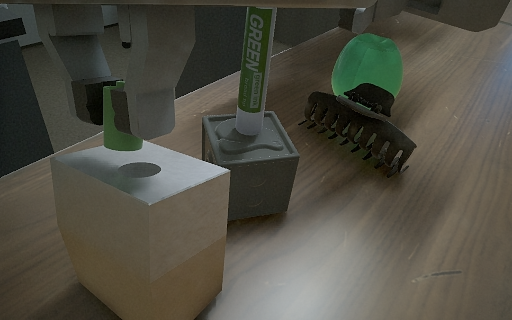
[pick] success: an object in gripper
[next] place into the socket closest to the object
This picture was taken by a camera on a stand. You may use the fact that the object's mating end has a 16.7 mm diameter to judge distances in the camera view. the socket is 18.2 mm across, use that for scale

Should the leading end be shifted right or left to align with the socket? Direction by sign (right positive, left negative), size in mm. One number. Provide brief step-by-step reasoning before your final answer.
Leading end at (123, 146), socket at (139, 169)
Gap along the axis ≈ 10.6 mm
Pushed straight in, it lands at (124, 169)
Its miss has a component of 15.4 px left
Scale that way ≈ 2.43 px/mm
Offset = 15.4 / 2.43 = 6.3 mm
Answer: 6.3
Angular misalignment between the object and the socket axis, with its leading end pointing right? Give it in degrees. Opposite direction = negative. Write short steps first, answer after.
Leading end at (123, 146)
10 mm back along its center line: (124, 123)
If it were straight, that would be at (122, 123)
The difference has a component of 2.1 px right
At about 2.56 px/mm, that's 2.1 / 2.56 = 0.8 mm
Its back end leans asin(0.8 / 10) = 5° that way, so its leading end points left
Answer: -5
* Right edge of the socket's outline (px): (161, 168)
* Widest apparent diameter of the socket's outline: 44 px
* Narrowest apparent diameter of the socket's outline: 16 px
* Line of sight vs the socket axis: 68°
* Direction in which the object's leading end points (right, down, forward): [-0.14, 0.95, 0.26]
